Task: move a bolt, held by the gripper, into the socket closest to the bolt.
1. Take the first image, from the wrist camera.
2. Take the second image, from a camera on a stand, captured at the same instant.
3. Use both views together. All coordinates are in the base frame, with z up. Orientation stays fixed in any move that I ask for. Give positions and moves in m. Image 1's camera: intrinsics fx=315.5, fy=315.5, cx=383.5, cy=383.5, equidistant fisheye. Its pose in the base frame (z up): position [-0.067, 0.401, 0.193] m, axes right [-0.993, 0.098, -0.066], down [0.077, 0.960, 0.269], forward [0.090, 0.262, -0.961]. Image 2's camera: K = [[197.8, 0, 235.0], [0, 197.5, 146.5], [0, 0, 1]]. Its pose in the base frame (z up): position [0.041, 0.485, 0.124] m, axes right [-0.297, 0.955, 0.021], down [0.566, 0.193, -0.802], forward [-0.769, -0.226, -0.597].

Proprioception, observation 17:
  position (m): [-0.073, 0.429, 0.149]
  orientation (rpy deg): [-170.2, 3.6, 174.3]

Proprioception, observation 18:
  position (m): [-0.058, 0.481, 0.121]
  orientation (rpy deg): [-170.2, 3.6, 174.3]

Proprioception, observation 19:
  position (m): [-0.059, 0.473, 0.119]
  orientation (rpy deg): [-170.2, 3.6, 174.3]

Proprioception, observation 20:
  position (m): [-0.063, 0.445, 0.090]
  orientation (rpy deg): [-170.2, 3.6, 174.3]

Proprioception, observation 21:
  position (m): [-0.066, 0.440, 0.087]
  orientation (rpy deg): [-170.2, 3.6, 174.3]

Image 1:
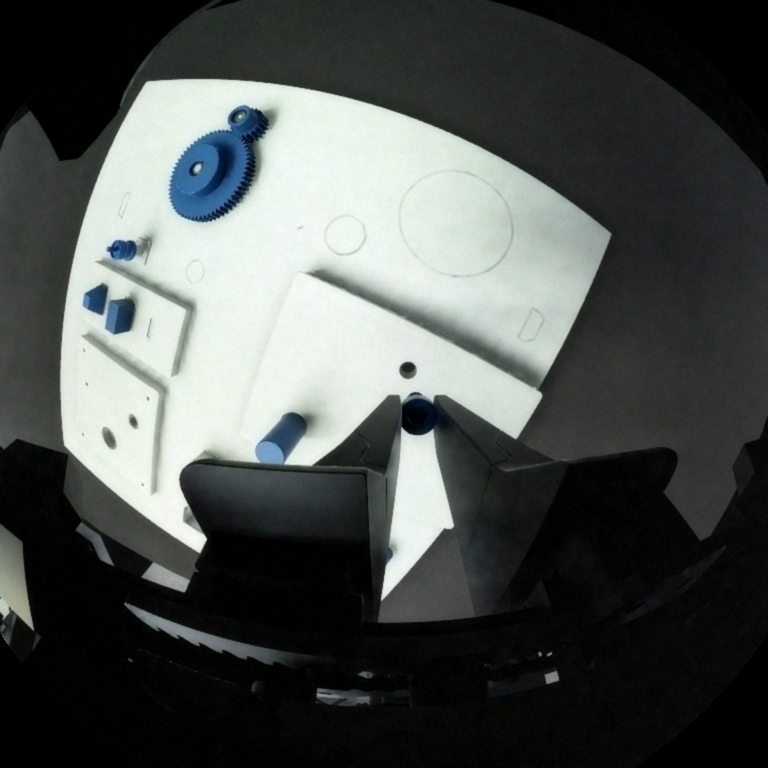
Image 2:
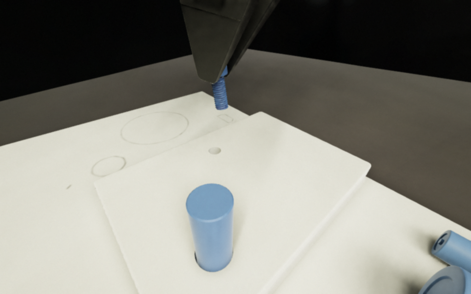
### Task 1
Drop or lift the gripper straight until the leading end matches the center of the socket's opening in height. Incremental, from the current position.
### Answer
[0.000, 0.000, -0.034]
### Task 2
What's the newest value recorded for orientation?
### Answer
[-170.2, 3.6, 174.3]
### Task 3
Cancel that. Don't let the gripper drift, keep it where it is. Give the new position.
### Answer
[-0.066, 0.440, 0.087]
